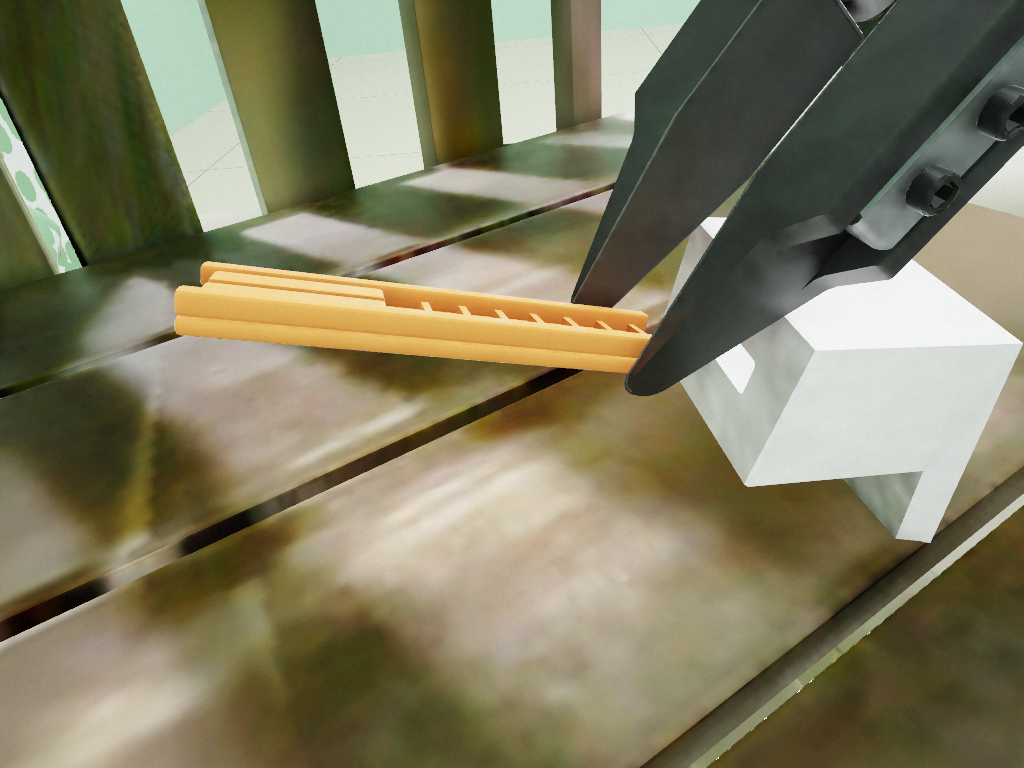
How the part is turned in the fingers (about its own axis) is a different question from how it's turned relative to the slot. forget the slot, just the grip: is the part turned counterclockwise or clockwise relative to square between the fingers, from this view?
counterclockwise

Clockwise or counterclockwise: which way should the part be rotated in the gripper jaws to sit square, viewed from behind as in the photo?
Clockwise

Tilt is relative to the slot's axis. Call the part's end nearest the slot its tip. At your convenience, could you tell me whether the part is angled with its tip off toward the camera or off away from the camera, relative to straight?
Away

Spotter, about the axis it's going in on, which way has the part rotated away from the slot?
Counterclockwise

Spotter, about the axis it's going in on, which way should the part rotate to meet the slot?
Clockwise

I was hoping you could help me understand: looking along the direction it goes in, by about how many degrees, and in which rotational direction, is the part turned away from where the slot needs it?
19° counterclockwise

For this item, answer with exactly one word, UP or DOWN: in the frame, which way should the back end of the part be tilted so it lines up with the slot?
DOWN
